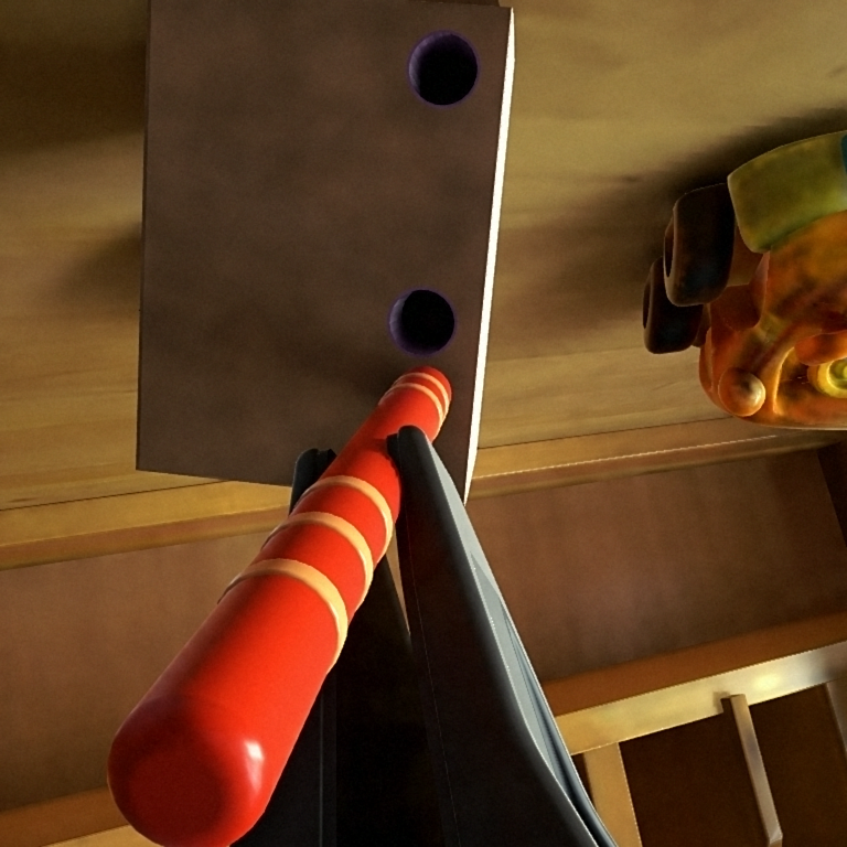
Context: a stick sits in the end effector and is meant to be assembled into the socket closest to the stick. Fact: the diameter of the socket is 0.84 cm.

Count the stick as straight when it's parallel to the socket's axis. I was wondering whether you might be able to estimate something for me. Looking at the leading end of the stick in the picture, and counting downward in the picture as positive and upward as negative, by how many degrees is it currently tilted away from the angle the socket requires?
-3°
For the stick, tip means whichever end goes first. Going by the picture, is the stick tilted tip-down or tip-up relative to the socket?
tip-up
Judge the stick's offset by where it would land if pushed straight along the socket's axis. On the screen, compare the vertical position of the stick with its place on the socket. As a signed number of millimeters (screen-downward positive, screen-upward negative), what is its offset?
+9 mm
